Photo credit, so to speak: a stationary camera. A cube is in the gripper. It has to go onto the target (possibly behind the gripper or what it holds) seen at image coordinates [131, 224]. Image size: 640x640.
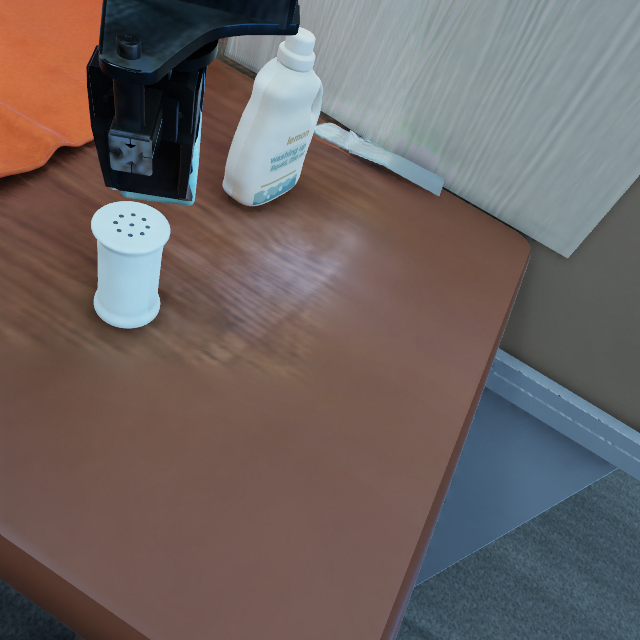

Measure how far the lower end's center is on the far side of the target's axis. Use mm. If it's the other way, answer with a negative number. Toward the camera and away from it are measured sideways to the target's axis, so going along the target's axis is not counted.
-2.4
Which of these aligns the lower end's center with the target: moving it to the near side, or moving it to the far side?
Far side
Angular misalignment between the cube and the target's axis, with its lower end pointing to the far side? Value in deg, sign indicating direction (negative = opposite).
2
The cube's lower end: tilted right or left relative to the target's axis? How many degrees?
4° right
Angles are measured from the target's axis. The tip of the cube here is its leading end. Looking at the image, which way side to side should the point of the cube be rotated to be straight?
Left
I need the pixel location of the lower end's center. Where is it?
(161, 181)
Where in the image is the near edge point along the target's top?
(129, 251)
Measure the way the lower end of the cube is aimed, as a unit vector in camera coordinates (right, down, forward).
[-0.23, 0.60, 0.77]
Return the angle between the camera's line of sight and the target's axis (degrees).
48
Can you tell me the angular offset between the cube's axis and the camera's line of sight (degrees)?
51
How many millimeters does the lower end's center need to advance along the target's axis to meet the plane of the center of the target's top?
24.9 mm
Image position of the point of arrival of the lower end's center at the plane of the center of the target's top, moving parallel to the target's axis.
(156, 232)
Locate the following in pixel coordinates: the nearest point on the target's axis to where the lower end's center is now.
(134, 173)
